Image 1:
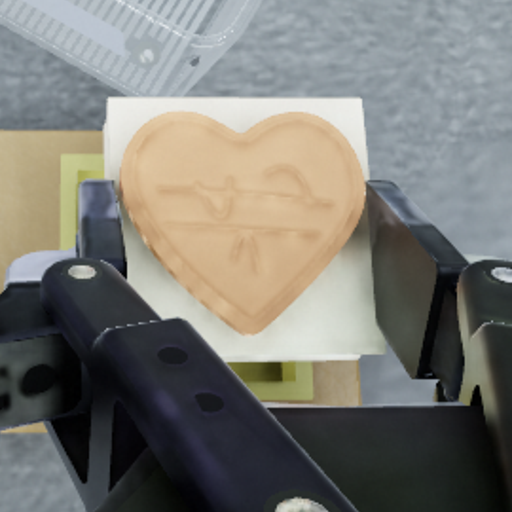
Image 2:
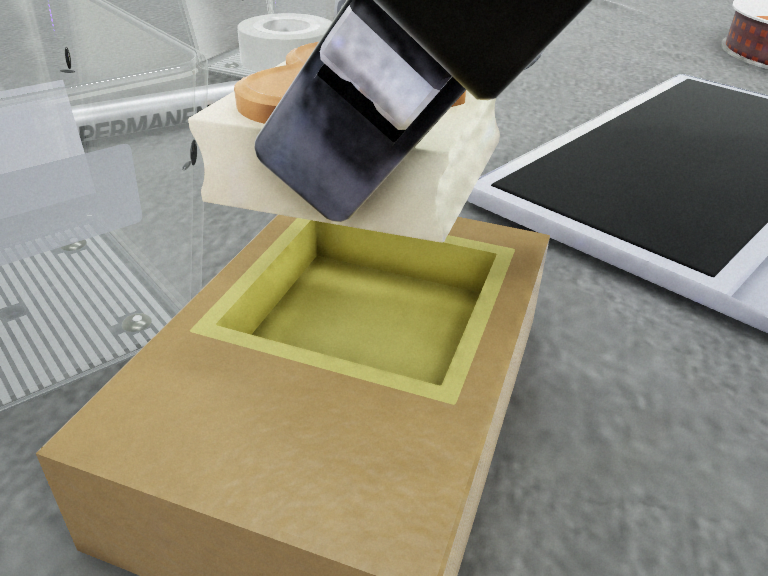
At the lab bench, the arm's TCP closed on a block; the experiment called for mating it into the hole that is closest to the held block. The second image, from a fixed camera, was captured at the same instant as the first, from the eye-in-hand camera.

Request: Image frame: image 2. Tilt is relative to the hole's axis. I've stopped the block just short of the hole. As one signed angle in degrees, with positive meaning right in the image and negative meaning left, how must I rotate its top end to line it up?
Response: 2°
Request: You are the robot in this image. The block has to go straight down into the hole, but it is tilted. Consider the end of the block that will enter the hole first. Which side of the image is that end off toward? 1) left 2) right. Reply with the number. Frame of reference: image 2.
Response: 2
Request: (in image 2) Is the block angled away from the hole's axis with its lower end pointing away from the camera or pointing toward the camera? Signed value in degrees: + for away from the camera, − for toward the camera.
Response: -2
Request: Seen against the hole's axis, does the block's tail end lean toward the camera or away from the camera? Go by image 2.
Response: away
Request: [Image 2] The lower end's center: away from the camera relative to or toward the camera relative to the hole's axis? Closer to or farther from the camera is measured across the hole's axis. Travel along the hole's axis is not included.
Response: away
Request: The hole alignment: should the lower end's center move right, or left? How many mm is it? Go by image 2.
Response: right, 1 mm
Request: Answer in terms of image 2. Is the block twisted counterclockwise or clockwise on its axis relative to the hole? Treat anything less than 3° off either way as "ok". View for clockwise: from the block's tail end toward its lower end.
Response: ok
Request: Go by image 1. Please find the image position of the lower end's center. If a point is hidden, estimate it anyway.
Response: (225, 240)
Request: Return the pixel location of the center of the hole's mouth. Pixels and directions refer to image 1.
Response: (183, 273)
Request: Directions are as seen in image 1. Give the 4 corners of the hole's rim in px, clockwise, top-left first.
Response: (76, 169), (284, 170), (295, 382), (76, 382)
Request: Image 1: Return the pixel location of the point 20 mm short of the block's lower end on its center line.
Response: (245, 218)
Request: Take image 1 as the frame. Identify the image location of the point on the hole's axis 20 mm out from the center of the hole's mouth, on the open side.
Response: (194, 261)
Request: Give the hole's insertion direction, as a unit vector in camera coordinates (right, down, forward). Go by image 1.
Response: [-0.03, 0.22, 0.98]
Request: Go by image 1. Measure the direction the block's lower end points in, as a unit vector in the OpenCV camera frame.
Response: [-0.04, 0.26, 0.97]
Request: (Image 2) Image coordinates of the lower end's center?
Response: (363, 169)
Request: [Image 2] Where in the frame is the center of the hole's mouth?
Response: (367, 286)
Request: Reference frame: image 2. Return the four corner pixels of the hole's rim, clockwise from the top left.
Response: (315, 215), (497, 253), (441, 386), (214, 324)
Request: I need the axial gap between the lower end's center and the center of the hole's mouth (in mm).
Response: 27 mm
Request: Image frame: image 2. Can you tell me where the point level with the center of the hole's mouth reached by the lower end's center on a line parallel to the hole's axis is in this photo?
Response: (362, 270)
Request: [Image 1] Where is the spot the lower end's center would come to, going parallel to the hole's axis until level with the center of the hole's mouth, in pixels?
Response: (206, 259)
